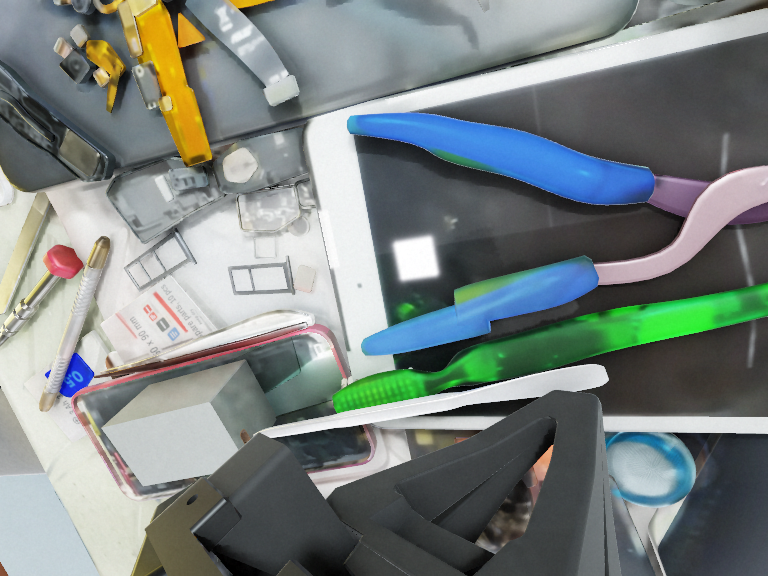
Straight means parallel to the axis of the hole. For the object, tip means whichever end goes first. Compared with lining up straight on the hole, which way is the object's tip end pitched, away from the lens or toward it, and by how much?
Away from the lens, 10.8°
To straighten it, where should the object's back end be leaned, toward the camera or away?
It should be leaned away from the camera.
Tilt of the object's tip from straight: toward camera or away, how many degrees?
Away, 10.8°
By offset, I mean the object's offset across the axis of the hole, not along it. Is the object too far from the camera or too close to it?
Too far from the camera, by 2.8 mm.
